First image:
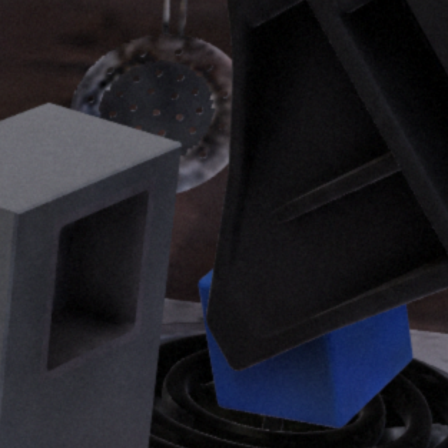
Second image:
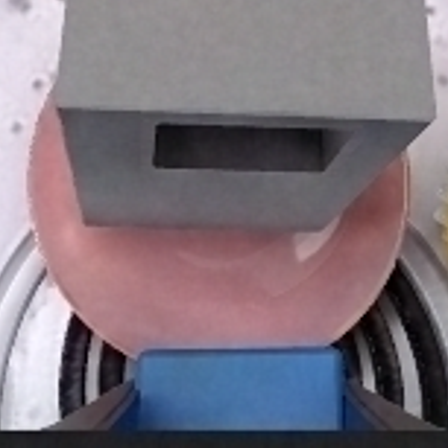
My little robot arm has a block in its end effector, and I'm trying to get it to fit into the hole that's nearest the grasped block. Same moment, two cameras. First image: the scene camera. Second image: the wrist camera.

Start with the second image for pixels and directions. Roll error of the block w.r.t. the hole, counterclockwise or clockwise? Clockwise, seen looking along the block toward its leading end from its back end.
Counterclockwise

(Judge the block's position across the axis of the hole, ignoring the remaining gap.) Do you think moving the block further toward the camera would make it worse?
Yes

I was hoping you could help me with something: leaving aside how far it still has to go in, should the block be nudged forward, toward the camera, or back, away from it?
back

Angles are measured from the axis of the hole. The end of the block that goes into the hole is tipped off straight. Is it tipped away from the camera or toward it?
away

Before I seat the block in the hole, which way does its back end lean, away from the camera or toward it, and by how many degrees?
Toward the camera, by 9 degrees.
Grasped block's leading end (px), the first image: (244, 311)
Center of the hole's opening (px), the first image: (98, 279)
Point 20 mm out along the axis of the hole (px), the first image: (179, 306)
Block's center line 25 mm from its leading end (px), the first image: (351, 328)
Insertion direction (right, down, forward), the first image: [-0.83, -0.28, 0.49]
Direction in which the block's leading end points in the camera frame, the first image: [-0.82, -0.13, 0.55]
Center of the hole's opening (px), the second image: (247, 150)
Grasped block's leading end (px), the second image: (248, 368)
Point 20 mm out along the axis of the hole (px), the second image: (246, 269)
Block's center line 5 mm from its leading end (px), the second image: (247, 404)
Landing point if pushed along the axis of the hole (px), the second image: (248, 145)
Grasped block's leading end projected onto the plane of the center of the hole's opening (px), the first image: (99, 263)

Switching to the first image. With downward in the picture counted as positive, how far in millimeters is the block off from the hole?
-3 mm

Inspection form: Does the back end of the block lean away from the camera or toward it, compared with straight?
The back end leans 5° toward the camera.

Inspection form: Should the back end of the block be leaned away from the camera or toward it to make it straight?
The back end should be leaned 5° away from the camera.
